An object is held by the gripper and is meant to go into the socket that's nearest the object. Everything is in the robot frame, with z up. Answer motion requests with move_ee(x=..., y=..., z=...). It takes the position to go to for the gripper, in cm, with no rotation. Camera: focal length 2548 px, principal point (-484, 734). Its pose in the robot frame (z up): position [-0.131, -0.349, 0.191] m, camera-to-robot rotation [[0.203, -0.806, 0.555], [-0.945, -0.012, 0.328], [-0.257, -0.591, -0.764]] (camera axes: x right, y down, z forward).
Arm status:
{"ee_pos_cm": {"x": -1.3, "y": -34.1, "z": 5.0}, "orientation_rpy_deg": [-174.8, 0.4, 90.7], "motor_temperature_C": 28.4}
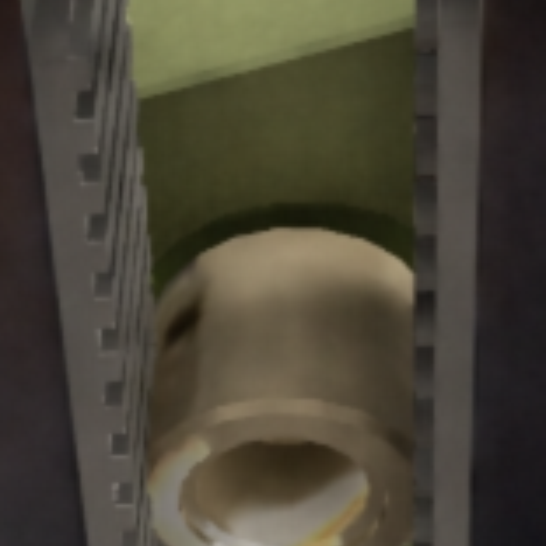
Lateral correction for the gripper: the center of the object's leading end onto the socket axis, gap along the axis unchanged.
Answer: move_ee(x=-1.3, y=-34.1, z=4.4)
